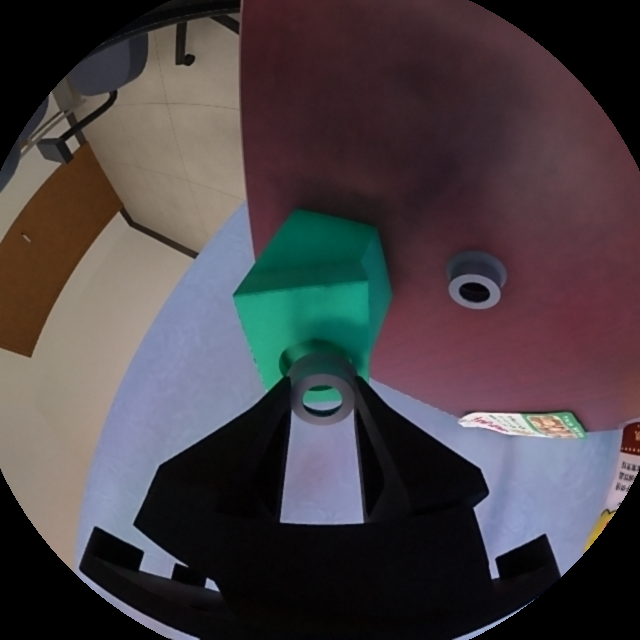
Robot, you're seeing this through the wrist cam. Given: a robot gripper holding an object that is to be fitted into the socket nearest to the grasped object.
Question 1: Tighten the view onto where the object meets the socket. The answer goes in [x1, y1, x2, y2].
[250, 310, 390, 450]
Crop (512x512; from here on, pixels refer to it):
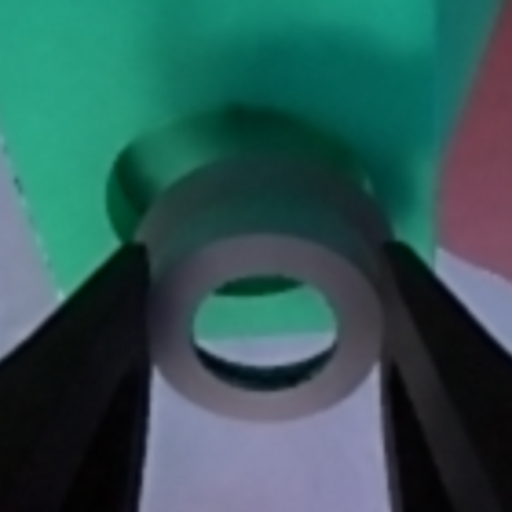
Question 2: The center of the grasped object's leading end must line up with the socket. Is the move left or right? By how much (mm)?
4.1 mm left
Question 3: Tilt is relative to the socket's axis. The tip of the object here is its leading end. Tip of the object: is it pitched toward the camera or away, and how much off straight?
Away, 15°
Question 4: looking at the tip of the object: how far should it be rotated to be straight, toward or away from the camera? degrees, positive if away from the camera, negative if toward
-15°
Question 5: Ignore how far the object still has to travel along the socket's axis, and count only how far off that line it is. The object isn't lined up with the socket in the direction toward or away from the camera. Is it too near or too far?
Too far
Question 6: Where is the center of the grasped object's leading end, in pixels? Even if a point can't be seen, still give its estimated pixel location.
(265,272)
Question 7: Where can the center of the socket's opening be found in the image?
(238,210)
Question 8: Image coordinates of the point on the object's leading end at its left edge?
(131,266)
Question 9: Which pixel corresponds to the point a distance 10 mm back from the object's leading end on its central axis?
(264,312)
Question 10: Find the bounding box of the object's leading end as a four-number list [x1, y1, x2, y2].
[131, 151, 398, 374]
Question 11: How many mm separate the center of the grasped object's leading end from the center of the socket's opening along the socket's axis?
7.8 mm
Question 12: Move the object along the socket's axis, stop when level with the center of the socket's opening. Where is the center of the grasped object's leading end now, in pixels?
(265,233)
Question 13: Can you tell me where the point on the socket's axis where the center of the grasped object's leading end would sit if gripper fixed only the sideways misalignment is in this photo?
(236,249)
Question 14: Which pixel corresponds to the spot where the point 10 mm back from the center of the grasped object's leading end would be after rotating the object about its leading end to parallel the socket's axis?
(264,326)
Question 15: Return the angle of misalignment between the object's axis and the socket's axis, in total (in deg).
15
